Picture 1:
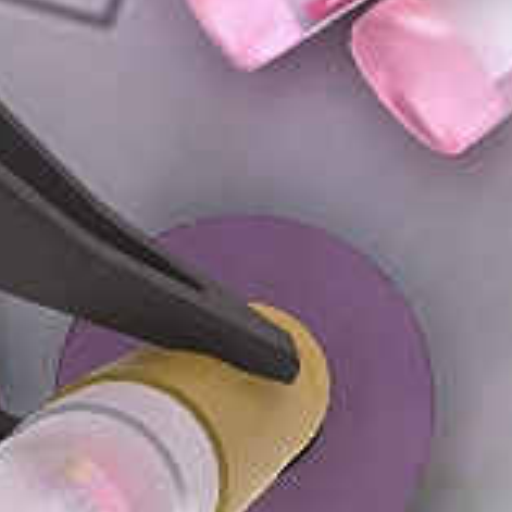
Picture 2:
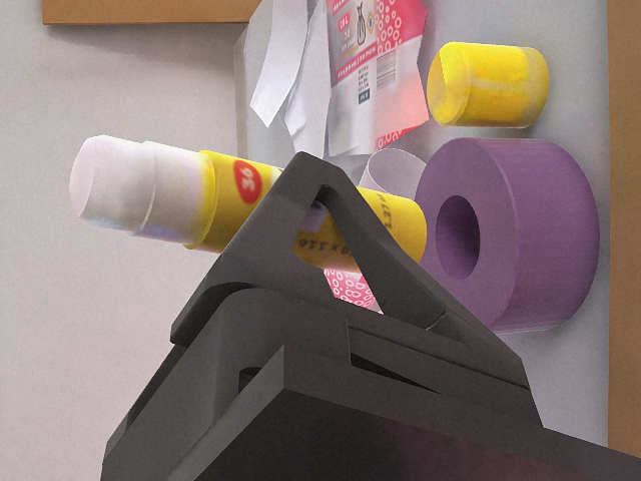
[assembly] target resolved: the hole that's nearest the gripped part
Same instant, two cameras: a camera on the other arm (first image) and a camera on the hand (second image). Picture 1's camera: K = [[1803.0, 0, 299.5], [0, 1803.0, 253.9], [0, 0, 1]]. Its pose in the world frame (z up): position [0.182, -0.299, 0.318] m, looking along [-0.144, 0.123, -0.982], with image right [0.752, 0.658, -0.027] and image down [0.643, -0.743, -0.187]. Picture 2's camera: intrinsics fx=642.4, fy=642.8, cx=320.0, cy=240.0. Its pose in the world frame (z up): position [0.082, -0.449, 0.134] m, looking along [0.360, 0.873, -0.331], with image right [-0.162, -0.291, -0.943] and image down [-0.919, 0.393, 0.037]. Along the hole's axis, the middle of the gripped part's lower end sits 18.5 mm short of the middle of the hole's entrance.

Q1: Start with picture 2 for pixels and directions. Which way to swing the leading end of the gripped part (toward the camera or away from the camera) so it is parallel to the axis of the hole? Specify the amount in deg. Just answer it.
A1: Toward, 16°
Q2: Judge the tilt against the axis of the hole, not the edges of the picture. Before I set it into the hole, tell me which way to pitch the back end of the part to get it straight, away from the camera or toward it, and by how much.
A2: Away from the camera by 16°
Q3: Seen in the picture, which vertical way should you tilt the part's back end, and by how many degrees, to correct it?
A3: Down, 10°
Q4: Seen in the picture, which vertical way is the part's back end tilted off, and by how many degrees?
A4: Up, 10°
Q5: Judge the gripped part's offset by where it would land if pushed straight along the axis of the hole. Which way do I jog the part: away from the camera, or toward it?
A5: toward
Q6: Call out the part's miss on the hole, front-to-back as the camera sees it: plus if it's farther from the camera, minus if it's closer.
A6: +2 mm
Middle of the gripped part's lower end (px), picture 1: [249, 383]
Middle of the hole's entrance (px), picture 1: [243, 399]
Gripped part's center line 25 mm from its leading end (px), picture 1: [211, 412]
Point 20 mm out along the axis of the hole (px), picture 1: [235, 385]
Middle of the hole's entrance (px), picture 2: [456, 237]
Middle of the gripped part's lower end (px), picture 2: [399, 238]
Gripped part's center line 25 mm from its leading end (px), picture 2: [334, 226]
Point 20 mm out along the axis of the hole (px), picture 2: [398, 240]
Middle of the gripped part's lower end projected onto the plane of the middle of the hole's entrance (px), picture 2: [452, 236]
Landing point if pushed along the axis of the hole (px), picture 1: [256, 396]
